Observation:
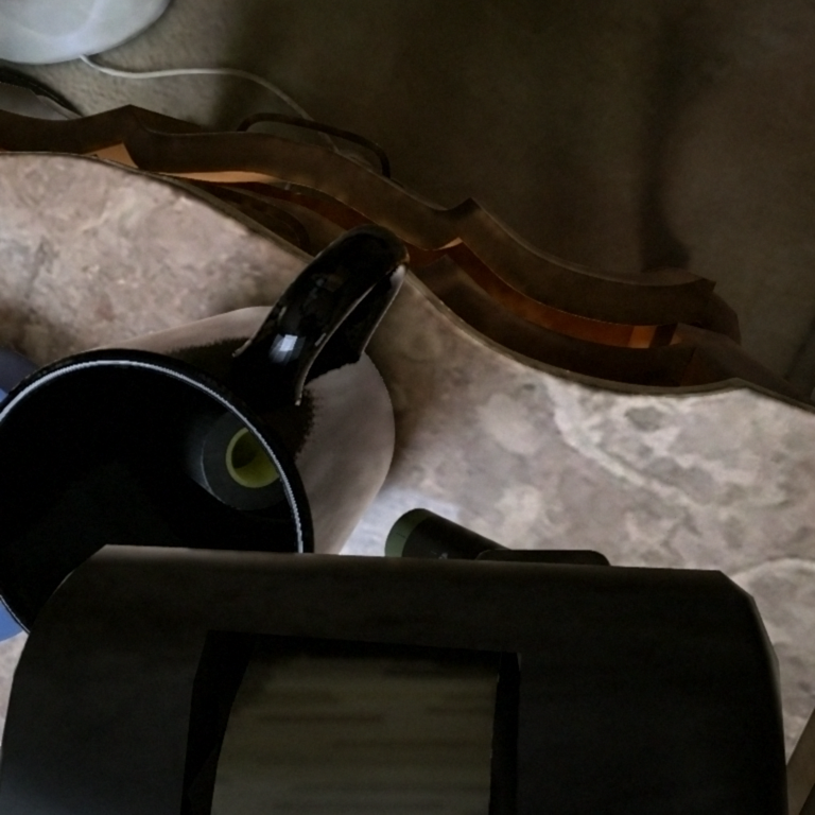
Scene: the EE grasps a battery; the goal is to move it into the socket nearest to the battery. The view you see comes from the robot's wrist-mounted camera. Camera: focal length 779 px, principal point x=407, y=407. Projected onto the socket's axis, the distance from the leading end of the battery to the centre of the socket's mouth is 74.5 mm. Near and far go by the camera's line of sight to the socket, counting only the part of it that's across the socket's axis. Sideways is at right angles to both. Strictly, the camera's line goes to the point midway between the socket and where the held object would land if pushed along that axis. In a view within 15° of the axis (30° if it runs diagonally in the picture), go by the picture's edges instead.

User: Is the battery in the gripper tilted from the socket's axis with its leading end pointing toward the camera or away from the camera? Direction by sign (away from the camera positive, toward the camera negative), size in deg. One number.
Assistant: -11

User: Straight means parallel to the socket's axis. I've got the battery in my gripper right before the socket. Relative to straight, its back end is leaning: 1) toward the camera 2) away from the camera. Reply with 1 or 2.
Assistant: 2
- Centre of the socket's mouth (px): x=257, y=455
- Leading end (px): x=406, y=538
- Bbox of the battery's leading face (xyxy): [379, 506, 432, 571]
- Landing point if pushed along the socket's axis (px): x=268, y=461
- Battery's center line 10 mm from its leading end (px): x=440, y=557

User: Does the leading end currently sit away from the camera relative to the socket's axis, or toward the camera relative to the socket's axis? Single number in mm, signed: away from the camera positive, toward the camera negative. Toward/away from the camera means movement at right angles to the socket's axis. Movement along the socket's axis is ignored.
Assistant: 3.6
